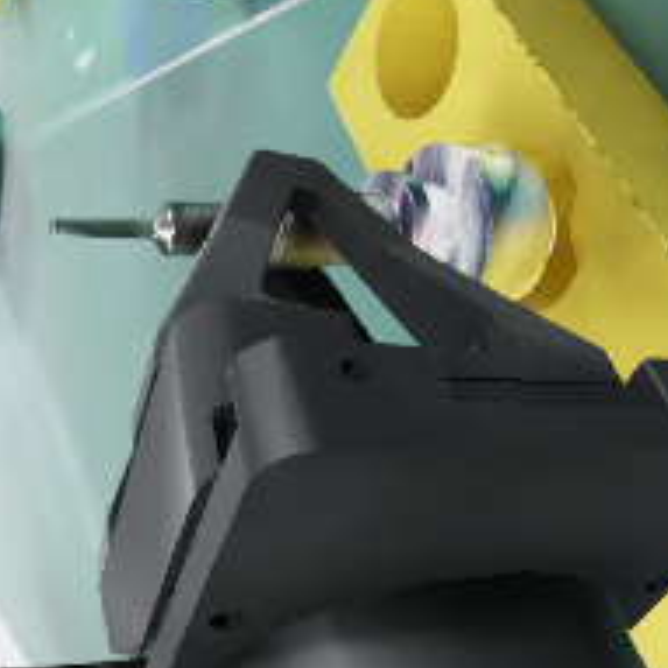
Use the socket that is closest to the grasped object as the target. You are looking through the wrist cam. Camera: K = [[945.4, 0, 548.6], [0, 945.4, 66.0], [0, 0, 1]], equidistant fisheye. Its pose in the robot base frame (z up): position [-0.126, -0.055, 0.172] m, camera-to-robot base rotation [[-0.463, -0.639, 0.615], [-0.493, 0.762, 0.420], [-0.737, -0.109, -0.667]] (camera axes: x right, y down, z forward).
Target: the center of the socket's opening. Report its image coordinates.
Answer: (522, 227)
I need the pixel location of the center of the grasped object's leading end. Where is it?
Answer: (517, 223)
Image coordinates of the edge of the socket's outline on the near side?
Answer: (585, 227)
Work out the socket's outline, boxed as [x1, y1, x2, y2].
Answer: [468, 139, 584, 315]
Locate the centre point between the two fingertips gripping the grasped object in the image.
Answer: (271, 193)
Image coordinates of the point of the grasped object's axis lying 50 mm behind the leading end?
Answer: (328, 228)
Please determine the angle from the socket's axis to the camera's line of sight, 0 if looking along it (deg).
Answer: 49°
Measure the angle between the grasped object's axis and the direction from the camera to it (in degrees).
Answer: 48°
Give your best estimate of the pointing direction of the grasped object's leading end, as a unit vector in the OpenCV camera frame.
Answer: [0.72, 0.09, 0.69]
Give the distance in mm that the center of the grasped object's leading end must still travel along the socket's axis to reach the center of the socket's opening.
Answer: 5 mm
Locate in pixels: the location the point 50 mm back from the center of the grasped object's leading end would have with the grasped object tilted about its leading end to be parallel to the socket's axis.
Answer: (325, 221)
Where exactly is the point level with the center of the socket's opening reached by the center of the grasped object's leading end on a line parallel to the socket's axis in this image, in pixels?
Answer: (533, 223)
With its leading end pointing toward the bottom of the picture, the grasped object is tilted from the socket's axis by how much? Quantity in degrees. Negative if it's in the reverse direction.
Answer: -1
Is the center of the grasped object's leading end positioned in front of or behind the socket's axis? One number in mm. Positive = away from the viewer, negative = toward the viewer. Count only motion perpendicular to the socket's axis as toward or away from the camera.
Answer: -4
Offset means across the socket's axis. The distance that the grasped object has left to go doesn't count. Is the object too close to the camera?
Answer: Yes.
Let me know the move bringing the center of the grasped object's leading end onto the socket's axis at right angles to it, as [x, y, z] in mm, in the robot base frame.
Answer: [2.0, 3.5, 0.0]
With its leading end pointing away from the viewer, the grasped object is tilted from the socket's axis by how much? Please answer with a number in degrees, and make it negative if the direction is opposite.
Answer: 1
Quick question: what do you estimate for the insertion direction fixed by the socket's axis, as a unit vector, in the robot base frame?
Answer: [0.00, 0.00, -1.00]
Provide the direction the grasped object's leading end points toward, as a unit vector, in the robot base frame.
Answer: [0.03, 0.00, -1.00]
